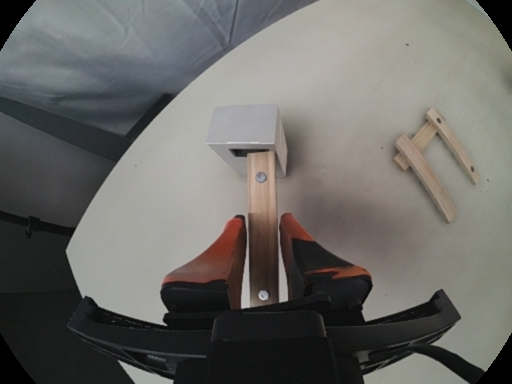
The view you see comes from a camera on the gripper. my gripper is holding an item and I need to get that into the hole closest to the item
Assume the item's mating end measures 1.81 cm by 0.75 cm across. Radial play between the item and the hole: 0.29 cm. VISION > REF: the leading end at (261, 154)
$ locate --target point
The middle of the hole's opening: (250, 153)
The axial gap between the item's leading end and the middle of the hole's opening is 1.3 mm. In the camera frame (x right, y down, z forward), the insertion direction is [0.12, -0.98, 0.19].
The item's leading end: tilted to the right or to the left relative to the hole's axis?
Left
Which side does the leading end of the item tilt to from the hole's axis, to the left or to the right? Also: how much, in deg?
Left, 8 degrees
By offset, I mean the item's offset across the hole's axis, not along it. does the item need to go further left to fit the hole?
yes
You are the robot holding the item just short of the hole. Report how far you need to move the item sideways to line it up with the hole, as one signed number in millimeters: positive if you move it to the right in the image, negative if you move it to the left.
-7.5 mm
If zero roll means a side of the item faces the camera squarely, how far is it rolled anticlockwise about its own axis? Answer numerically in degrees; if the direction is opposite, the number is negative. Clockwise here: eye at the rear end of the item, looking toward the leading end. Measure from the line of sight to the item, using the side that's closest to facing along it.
+9
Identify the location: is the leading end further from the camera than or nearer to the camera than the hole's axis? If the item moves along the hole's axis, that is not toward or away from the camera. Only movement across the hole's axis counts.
Nearer
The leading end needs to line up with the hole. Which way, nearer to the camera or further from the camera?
Further
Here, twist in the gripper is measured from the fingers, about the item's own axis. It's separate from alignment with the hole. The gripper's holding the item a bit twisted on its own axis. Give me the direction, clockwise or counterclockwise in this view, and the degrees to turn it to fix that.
Clockwise, 10°
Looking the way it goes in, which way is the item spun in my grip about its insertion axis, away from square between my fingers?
Counterclockwise
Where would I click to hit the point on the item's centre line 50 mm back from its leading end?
(263, 228)
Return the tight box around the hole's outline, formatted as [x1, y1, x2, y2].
[231, 149, 268, 157]
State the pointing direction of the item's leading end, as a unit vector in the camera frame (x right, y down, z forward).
[-0.02, -0.98, 0.21]
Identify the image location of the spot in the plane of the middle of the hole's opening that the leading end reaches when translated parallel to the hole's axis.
(261, 152)
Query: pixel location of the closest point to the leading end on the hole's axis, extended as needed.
(250, 154)
